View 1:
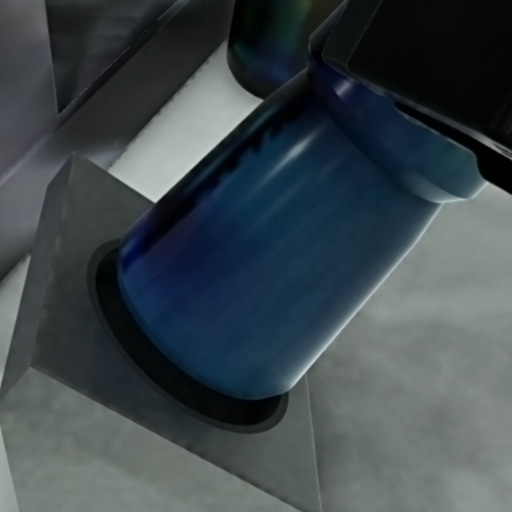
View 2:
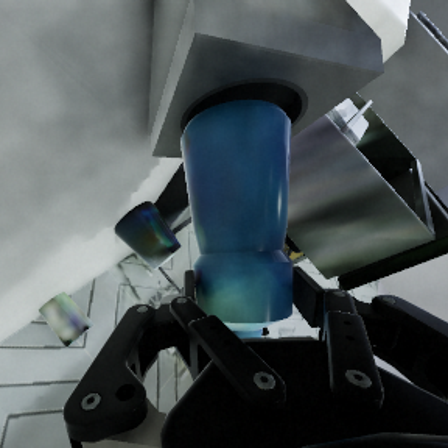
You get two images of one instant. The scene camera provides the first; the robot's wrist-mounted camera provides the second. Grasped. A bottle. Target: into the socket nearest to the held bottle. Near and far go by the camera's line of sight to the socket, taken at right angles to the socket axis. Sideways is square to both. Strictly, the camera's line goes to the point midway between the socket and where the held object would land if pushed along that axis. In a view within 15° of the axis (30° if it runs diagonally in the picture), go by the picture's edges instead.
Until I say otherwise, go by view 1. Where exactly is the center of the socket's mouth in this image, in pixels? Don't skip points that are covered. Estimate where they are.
(193, 332)
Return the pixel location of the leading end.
(202, 317)
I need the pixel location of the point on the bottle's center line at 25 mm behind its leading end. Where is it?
(251, 266)
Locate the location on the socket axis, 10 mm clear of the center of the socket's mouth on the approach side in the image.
(212, 312)
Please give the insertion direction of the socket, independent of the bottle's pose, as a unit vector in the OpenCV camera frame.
[-0.63, 0.61, 0.48]
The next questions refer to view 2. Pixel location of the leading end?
(233, 130)
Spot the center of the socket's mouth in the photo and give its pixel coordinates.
(240, 122)
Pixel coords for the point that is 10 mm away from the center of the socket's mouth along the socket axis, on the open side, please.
(241, 137)
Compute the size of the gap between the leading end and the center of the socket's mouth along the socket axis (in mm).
2.1
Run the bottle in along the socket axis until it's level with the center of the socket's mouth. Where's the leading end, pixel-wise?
(232, 127)
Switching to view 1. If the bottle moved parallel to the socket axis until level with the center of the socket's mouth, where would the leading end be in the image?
(198, 321)
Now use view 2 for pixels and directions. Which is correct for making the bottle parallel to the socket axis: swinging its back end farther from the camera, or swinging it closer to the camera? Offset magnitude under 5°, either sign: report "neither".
neither
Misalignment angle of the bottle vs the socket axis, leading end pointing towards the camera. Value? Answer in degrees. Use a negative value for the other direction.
0
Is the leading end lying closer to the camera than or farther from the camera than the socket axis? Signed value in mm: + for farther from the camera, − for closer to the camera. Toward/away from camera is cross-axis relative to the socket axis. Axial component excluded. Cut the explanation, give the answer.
5.1
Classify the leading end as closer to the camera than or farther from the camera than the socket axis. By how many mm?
5.1 mm farther
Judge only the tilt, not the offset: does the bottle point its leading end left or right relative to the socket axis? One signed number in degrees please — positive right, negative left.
1
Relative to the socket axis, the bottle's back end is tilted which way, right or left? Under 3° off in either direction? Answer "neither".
neither
